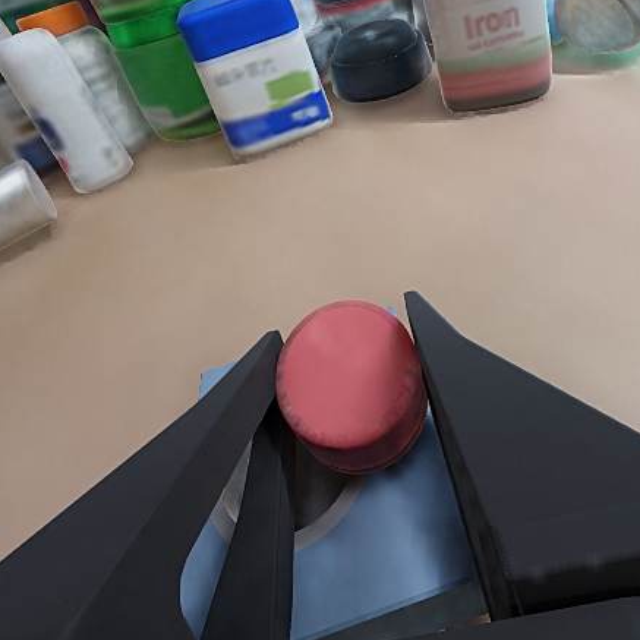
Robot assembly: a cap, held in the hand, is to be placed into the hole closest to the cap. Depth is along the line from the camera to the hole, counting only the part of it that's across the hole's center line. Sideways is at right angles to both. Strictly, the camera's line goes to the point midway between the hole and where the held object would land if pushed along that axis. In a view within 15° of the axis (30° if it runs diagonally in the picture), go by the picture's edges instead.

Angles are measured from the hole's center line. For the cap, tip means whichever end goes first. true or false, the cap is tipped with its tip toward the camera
false
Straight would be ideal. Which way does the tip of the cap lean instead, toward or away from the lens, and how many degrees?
Away from the lens, 15°
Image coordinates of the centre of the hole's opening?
(288, 451)
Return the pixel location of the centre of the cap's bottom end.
(360, 394)
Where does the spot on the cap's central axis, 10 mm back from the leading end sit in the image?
(351, 378)
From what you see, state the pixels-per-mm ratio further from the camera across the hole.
3.8
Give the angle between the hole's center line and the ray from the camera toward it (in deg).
36
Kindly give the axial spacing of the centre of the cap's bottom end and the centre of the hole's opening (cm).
0.56
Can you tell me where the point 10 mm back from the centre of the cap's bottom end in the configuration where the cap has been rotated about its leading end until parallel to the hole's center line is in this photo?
(348, 368)
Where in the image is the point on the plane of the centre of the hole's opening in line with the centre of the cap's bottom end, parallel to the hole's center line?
(366, 408)
